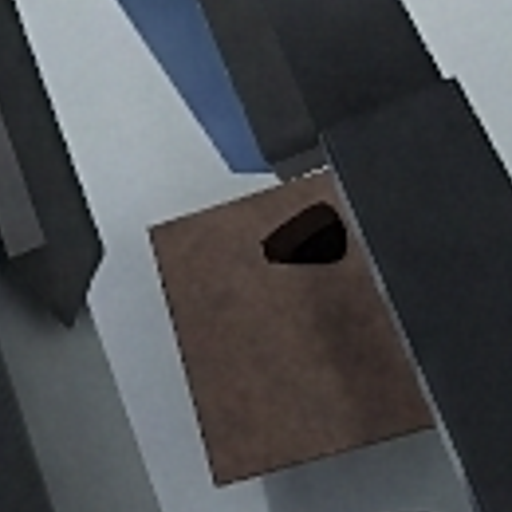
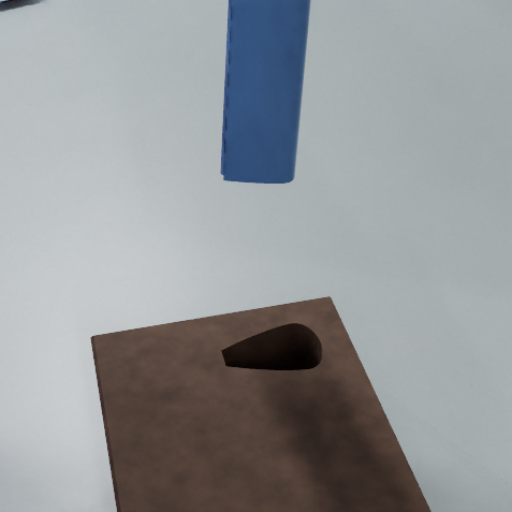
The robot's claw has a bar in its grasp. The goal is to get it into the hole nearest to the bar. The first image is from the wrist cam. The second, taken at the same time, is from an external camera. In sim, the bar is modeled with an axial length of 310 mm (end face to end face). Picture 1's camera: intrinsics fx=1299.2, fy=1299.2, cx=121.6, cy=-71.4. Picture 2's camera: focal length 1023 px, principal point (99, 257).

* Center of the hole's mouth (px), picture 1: (304, 239)
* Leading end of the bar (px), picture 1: (262, 157)
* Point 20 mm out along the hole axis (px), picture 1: (285, 229)
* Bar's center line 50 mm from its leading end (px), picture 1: (221, 83)
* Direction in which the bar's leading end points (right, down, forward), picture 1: [0.22, 0.39, 0.89]
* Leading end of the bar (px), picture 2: (258, 174)
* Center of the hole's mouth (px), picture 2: (272, 350)
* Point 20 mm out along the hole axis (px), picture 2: (269, 263)
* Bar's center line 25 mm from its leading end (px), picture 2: (267, 37)
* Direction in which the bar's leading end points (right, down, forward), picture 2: [0.02, 0.84, 0.55]
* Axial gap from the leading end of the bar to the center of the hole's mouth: 29.8 mm
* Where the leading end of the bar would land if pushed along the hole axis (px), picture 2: (263, 305)
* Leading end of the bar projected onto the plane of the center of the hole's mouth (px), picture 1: (291, 178)
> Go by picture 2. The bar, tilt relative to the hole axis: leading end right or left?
Left
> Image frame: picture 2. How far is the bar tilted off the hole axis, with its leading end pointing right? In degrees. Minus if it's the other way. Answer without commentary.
-5.3
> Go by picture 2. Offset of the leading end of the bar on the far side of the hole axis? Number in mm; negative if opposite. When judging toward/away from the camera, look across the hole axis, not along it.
12.8
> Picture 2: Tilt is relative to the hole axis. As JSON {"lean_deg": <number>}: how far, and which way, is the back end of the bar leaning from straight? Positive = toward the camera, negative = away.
{"lean_deg": -4.2}
